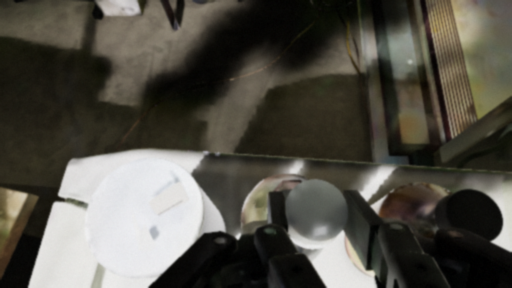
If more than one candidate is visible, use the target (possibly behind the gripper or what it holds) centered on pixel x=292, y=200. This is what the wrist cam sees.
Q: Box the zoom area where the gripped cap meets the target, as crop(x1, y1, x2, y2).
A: crop(260, 138, 410, 288)
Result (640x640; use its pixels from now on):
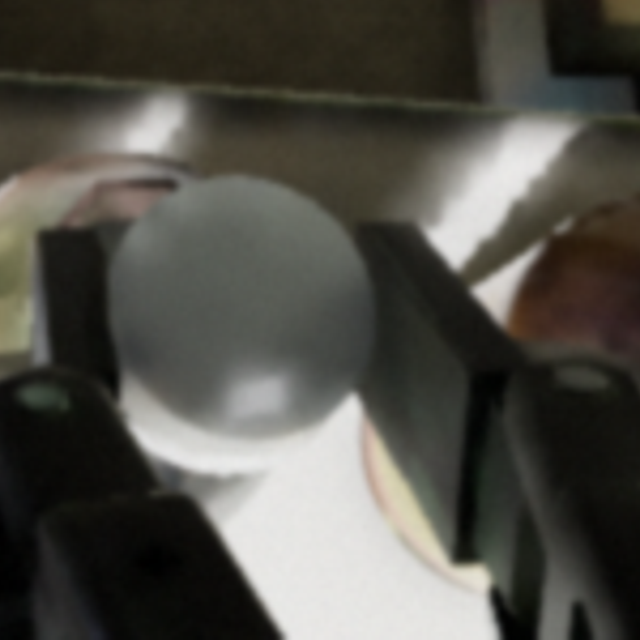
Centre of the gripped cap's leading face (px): (216, 343)
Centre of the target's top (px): (140, 267)
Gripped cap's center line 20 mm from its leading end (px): (246, 302)
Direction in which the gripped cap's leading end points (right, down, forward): [-0.02, 0.43, 0.90]

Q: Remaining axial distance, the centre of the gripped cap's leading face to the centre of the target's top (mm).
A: Unclear from nearly end-on: roughly 0 to 15 mm. A look from the side would help.
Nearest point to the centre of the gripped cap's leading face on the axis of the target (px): (144, 255)
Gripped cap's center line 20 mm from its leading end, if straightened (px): (239, 315)
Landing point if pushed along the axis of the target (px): (209, 352)

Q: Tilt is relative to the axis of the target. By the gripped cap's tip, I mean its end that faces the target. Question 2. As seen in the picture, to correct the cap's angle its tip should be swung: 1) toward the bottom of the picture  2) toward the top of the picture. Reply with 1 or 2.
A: 2

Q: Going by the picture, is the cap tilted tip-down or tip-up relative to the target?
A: tip-down

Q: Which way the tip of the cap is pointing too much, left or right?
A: It points too much to the left.

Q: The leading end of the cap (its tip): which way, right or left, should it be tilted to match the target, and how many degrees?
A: Right, 3°

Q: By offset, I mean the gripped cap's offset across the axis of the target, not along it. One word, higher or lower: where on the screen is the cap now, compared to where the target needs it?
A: lower

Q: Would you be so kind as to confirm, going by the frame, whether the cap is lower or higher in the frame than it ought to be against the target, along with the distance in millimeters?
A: Lower, 10.9 mm
